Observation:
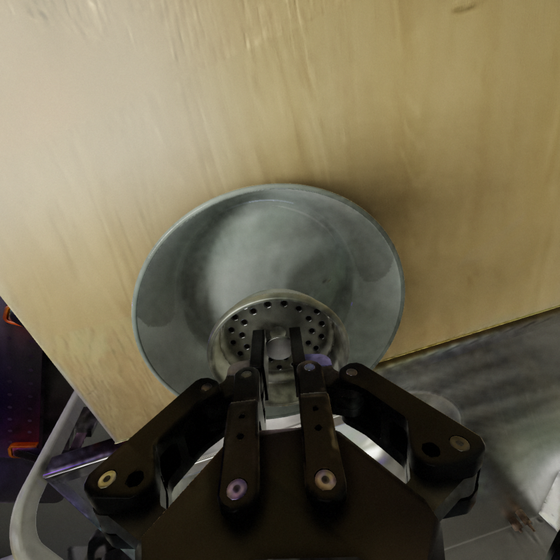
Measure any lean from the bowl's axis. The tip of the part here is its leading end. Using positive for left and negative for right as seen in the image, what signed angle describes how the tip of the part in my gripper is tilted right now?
-7°
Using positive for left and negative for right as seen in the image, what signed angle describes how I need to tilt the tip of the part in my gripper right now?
7°
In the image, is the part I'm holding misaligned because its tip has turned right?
Yes
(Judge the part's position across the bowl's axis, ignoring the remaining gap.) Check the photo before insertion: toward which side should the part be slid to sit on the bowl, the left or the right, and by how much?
The right, 2.2 mm
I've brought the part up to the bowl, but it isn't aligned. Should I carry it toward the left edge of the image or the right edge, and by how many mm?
The right edge, 2.2 mm
